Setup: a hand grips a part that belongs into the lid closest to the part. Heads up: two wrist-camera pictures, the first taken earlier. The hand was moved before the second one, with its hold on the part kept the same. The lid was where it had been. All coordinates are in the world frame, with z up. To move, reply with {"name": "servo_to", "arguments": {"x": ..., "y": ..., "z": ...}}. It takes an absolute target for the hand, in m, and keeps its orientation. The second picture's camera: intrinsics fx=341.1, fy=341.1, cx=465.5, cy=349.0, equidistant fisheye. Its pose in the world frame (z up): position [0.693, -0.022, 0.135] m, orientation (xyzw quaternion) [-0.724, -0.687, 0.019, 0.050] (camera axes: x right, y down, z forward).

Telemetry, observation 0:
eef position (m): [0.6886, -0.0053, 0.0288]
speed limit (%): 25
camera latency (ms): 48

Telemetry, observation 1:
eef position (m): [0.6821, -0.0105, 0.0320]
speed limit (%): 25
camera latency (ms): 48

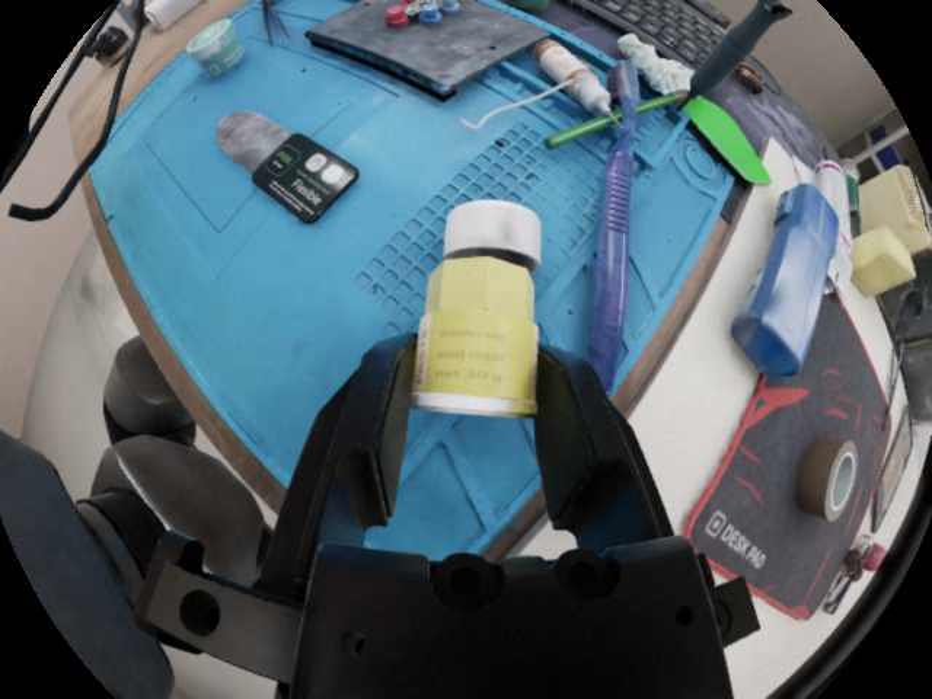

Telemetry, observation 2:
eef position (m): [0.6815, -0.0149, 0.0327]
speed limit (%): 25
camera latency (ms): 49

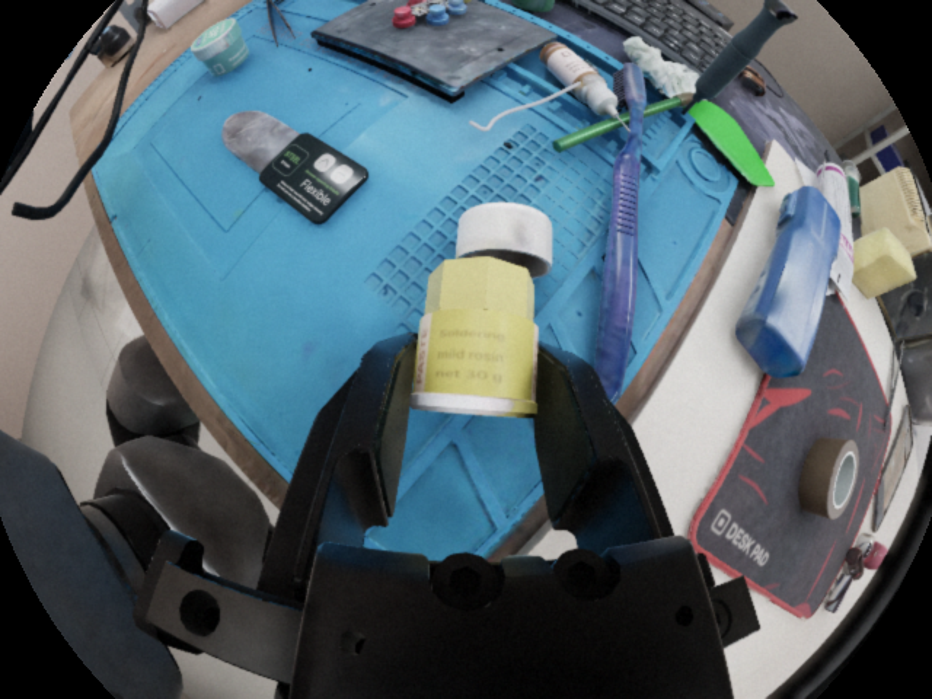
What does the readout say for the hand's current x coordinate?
0.6815 m
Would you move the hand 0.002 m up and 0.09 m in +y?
{"name": "servo_to", "arguments": {"x": 0.6815, "y": 0.0751, "z": 0.0347}}
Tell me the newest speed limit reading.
25%
